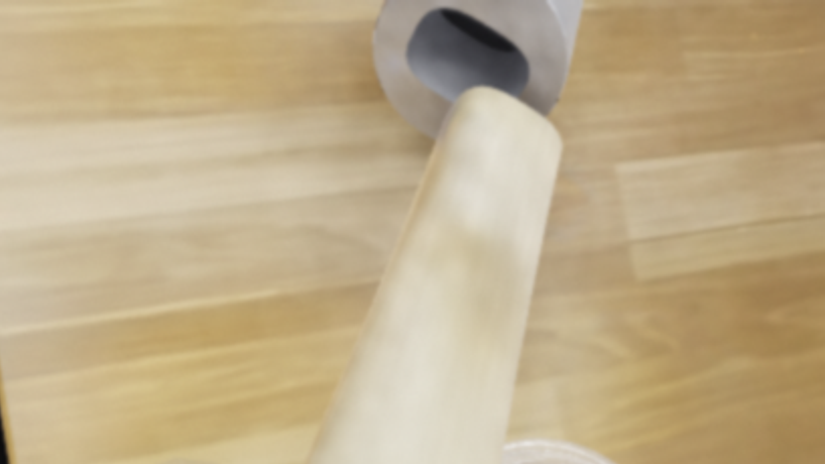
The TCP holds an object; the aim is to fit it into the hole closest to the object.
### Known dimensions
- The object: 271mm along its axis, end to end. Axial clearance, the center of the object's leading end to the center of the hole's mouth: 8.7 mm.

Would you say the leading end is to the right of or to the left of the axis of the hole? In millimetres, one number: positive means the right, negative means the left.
12.7

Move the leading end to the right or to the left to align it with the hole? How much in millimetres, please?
12.7 mm left

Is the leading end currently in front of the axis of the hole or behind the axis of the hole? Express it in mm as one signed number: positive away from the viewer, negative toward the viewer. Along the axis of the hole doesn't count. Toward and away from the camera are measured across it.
8.2

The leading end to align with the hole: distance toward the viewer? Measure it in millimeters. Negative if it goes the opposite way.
8.2

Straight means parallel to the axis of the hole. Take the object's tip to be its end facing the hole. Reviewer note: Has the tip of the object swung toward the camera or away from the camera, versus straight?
The tip has swung 4.4° away from the camera.

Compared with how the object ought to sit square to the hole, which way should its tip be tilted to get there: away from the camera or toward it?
Toward it
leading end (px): (502,134)
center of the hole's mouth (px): (466,65)
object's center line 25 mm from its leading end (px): (483,199)
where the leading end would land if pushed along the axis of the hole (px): (508,112)
